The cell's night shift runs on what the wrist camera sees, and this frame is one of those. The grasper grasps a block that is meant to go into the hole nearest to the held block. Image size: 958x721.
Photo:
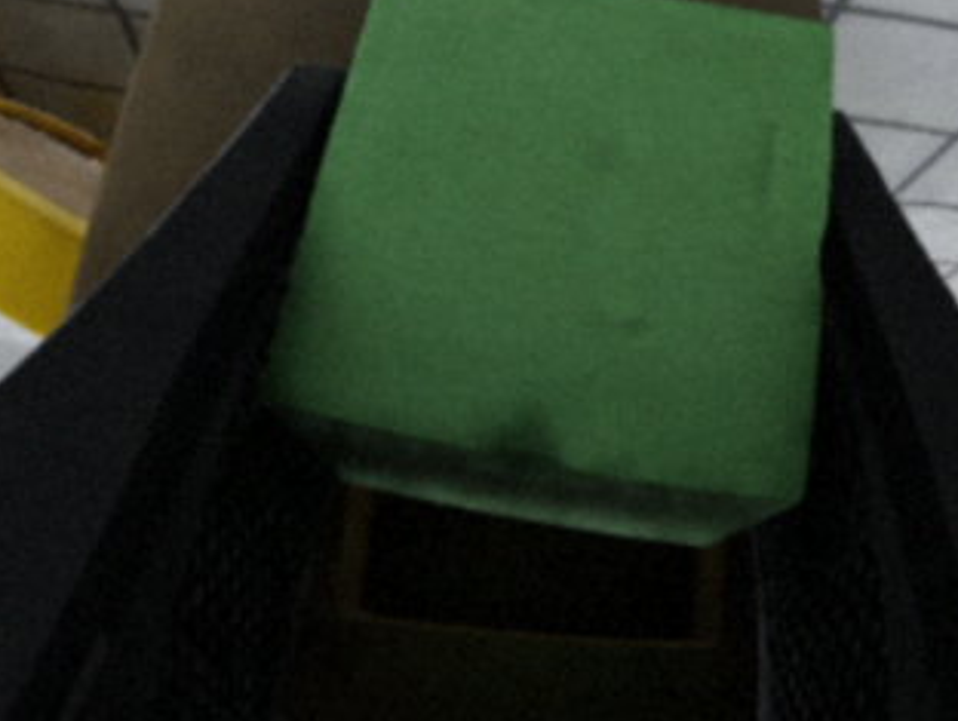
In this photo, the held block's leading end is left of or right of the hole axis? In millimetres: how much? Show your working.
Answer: Leading end at (557, 339), hole at (542, 447)
Gap along the axis ≈ 0.5 mm
Pushed straight in, it lands at (557, 340)
Its miss has a component of 16.9 px right
Scale that way ≈ 10.79 px/mm
Offset = 16.9 / 10.79 = 1.6 mm
=> right, 1.6 mm
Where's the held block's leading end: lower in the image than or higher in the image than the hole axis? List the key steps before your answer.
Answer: Leading end at (557, 339), hole at (542, 447)
Gap along the axis ≈ 0.5 mm
Pushed straight in, it lands at (557, 340)
Its miss has a component of 106.4 px up in the image
Scale that way ≈ 10.31 px/mm
Offset = 106.4 / 10.31 = 10.3 mm
=> higher
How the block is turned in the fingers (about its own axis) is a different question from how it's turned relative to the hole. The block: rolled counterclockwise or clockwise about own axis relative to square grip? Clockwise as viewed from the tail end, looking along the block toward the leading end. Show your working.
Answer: Across its leading end, its midline runs from (385, 307) to (732, 365)
Square in the fingers, that would run from (382, 321) to (733, 351)
So it's rolled about 5° clockwise
=> clockwise
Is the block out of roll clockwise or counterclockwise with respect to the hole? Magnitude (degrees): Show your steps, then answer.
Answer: Across its leading end, its midline runs from (385, 307) to (732, 365)
Matched to the hole, that would run from (382, 322) to (733, 349)
So it's rolled about 6° clockwise
=> clockwise, 6°
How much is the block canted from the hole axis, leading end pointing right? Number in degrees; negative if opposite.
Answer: -1
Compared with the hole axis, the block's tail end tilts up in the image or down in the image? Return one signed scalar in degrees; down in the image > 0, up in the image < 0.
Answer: -1
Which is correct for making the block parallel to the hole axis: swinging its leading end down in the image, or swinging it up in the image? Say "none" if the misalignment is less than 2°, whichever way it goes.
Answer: none
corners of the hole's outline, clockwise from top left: (382, 251), (730, 277), (719, 647), (331, 615)
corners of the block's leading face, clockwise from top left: (425, 148), (747, 201), (708, 547), (340, 482)
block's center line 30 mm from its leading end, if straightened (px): (572, 221)
